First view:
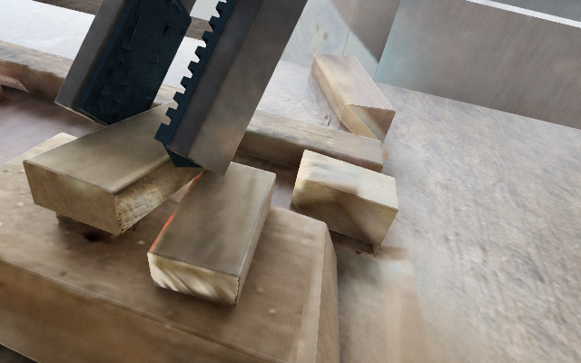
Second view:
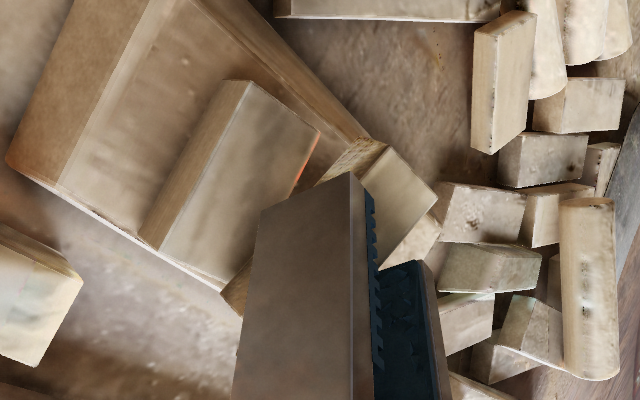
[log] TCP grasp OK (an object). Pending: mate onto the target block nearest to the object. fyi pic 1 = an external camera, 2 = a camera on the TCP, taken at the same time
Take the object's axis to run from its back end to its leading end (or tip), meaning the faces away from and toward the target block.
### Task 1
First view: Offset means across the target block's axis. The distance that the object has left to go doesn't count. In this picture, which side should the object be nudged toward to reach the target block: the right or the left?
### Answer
It should be nudged toward the right.
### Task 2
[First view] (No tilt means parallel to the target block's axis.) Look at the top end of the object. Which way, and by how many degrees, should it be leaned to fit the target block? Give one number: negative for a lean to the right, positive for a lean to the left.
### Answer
+3°
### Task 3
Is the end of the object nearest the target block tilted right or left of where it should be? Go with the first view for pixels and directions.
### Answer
left
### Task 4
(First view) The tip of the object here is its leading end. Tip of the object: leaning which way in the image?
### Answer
Left
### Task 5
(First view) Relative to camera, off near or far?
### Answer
Far
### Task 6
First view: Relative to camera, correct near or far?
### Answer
Near
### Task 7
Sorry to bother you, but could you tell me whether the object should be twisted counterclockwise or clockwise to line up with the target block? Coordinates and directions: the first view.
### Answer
Counterclockwise
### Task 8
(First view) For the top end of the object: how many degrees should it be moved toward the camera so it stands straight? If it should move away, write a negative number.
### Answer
+5°
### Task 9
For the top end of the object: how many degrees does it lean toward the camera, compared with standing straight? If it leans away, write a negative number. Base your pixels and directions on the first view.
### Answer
-5°
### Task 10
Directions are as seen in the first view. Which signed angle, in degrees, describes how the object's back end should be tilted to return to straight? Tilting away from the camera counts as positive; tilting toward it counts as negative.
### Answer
-5°
